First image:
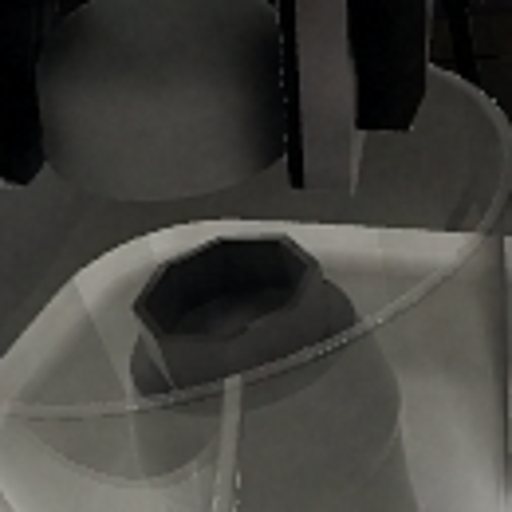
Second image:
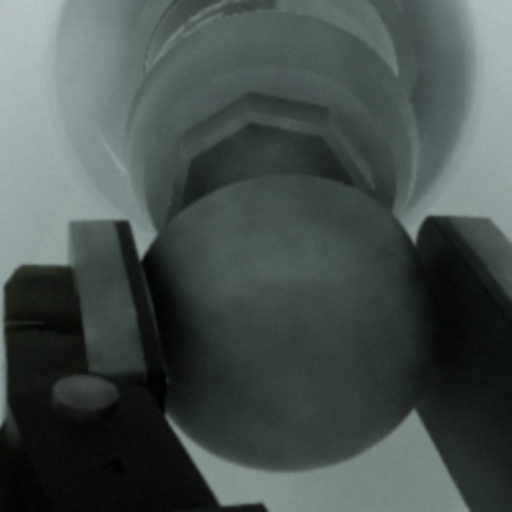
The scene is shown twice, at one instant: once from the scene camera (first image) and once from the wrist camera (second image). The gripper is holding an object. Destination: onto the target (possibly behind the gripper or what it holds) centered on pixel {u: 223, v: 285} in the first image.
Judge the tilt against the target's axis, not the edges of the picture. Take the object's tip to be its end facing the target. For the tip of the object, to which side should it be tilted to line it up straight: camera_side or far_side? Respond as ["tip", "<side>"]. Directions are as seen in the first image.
["tip", "camera_side"]

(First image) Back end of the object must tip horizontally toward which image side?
Left

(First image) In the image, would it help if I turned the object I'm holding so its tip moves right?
Yes

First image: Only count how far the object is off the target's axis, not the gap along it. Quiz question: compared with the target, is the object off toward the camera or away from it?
Toward it

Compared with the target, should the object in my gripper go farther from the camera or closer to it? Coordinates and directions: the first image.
It should go farther from the camera.
